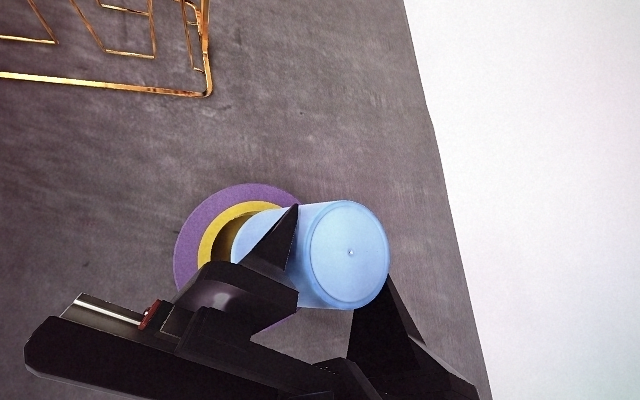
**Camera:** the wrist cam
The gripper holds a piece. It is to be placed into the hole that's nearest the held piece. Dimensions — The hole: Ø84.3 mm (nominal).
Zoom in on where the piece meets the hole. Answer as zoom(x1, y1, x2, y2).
zoom(170, 160, 400, 390)
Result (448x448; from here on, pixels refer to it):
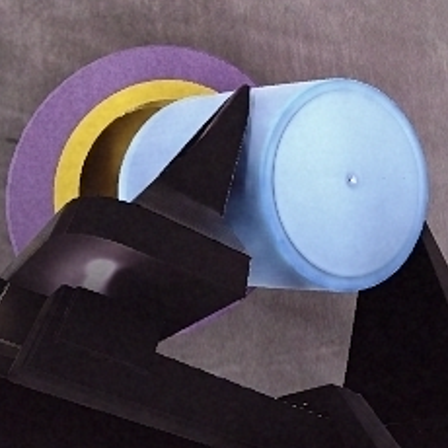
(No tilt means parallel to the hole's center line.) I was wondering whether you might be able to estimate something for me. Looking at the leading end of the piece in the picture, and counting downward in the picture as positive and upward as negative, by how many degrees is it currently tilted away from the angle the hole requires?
+2.5°
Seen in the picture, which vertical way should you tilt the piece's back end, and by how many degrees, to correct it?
Down, 2.5°
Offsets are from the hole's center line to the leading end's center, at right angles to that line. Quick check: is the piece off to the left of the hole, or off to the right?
It's off to the right.
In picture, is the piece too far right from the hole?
Yes
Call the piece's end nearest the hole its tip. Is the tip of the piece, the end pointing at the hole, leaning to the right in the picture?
No
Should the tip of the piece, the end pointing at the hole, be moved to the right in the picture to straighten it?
Yes
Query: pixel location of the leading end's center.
(212,184)
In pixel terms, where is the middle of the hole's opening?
(171,183)
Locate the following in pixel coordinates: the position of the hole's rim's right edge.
(250,182)
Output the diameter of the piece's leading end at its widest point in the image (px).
187 px
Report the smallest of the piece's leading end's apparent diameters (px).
172 px
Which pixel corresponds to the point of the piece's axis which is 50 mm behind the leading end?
(260,182)
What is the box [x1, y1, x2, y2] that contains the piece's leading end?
[117, 95, 290, 281]
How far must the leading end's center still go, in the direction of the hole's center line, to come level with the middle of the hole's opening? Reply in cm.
Can't tell exactly from nearly end-on: probably 1.4 to 3.9 cm. A look from the side would help.
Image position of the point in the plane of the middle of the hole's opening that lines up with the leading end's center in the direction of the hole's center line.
(198,182)
